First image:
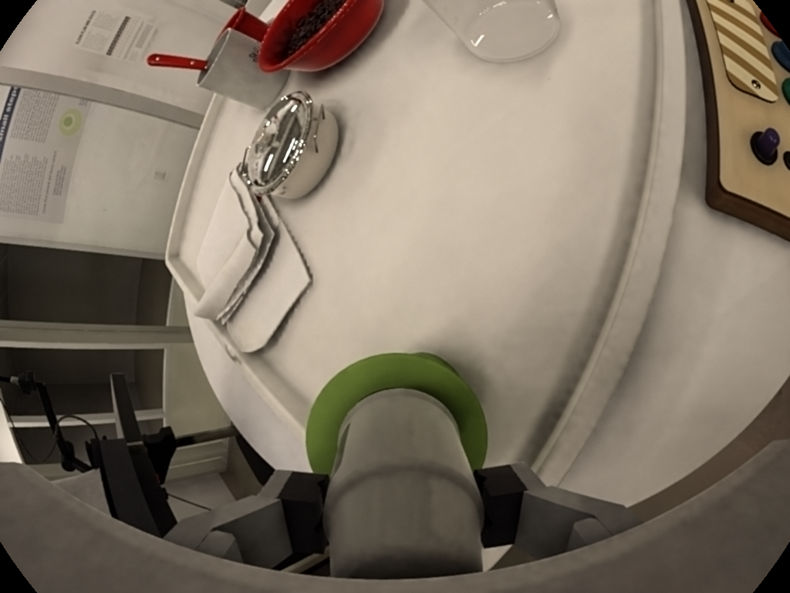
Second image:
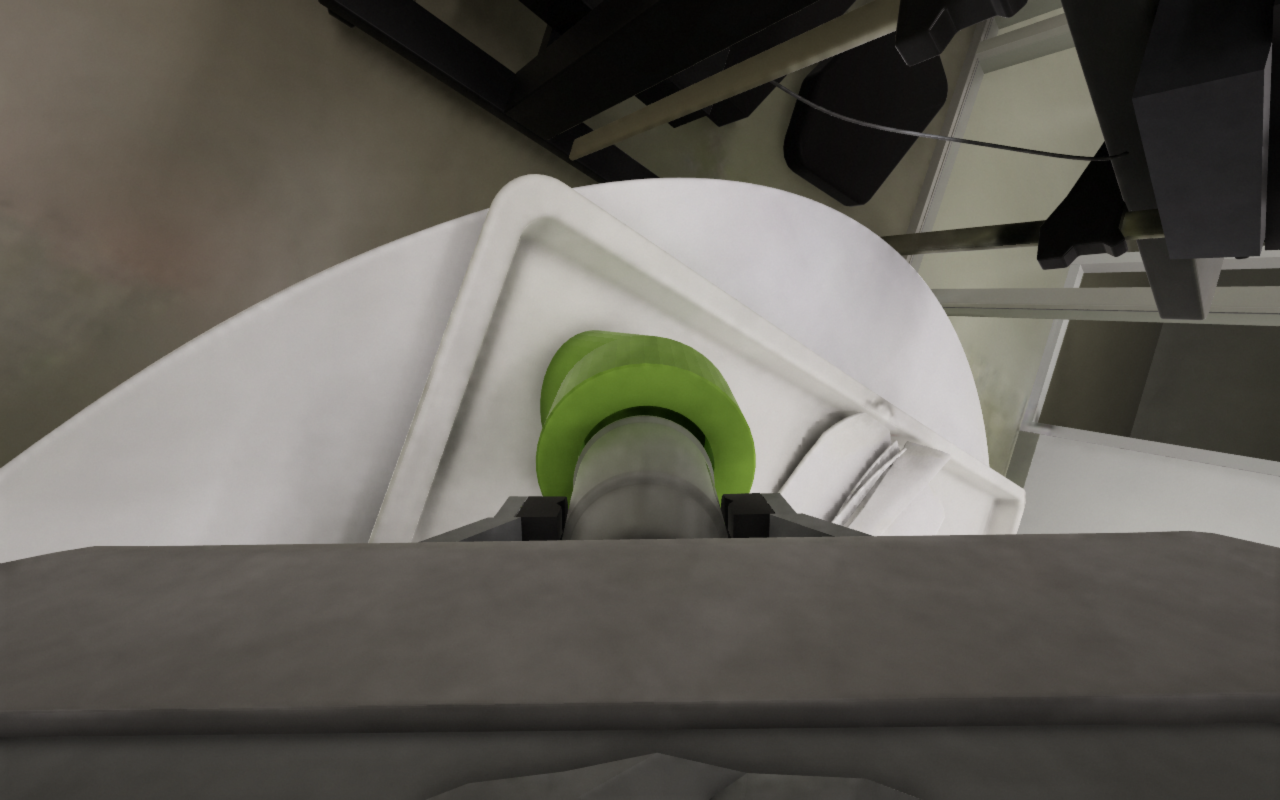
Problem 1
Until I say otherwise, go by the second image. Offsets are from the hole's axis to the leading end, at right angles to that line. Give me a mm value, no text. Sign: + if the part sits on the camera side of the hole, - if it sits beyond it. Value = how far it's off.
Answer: -1

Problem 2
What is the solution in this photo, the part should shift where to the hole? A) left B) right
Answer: B

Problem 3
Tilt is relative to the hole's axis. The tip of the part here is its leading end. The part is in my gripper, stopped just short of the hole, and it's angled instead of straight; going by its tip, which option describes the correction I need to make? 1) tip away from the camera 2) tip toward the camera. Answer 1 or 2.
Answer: 2

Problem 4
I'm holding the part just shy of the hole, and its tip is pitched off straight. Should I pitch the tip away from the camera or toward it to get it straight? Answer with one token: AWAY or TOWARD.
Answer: TOWARD

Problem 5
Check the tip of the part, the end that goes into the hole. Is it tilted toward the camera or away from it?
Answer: Away from it
